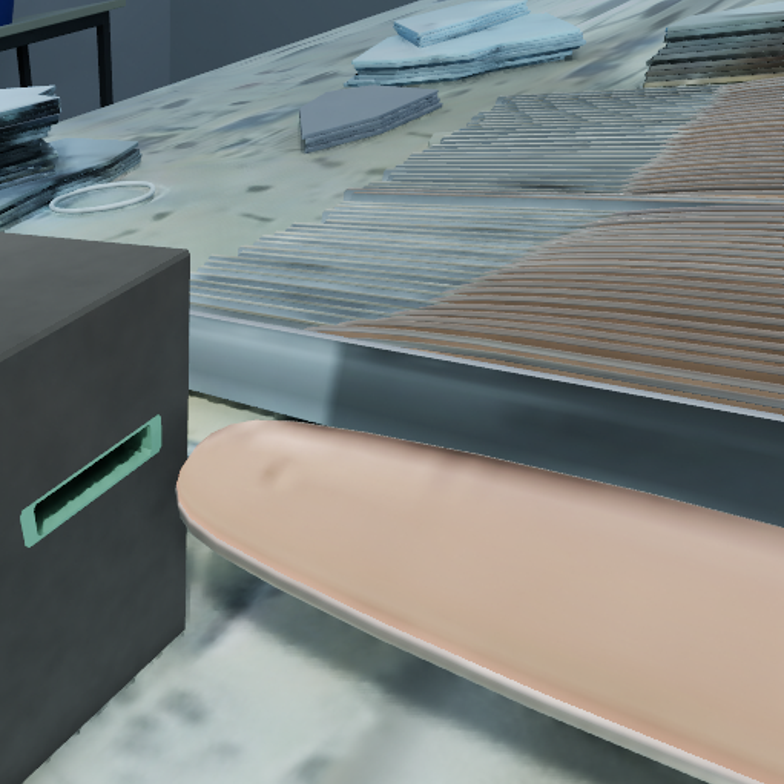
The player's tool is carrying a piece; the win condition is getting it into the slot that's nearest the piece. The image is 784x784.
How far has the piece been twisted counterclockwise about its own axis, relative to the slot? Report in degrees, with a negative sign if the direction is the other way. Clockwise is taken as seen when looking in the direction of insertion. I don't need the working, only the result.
21.7

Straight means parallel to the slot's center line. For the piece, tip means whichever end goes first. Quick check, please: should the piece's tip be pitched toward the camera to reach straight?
No

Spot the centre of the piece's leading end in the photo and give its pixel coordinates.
(190, 465)

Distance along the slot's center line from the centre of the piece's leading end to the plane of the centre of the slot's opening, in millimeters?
8.1 mm

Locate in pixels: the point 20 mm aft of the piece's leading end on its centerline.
(372, 525)

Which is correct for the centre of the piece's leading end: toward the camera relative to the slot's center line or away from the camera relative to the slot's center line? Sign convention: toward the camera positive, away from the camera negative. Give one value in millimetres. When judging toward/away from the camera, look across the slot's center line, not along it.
-5.1

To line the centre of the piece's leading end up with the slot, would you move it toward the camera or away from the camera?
Toward

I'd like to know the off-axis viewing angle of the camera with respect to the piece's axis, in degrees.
67.6 degrees

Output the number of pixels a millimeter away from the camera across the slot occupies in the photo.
5.0

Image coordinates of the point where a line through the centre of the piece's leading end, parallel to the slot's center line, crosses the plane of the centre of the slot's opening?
(133, 447)

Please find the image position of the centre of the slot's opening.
(96, 478)

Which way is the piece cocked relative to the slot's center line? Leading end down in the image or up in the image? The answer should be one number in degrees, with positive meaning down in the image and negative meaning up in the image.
-0.2

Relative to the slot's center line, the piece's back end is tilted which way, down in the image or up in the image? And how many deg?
Down, 0.2 degrees
